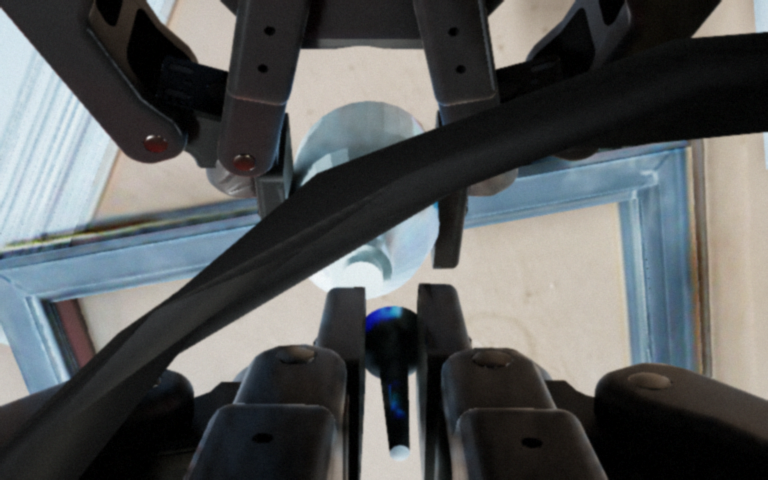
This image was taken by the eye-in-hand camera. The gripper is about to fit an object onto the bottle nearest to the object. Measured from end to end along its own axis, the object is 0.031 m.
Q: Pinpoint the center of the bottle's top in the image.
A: (361, 281)

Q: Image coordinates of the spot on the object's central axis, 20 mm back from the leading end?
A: (397, 407)

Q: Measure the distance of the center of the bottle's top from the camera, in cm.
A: 18.5 cm

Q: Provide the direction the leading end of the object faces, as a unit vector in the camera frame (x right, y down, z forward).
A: [-0.04, -0.47, 0.88]

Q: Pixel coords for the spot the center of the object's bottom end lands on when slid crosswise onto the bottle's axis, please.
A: (361, 347)

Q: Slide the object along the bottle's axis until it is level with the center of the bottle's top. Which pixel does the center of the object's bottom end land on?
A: (387, 272)

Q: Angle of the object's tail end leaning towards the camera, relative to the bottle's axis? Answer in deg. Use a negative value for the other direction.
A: -5

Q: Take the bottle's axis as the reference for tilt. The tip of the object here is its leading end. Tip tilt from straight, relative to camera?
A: 5° toward the camera.

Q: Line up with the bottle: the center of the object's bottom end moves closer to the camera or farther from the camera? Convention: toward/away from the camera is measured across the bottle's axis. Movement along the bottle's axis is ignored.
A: Farther

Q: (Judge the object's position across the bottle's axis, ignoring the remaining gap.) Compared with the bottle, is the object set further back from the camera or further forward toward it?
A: Further forward

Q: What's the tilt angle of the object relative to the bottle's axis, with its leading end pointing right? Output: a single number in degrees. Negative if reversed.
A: -1

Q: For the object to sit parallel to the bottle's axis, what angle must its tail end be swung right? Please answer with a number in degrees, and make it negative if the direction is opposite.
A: -1
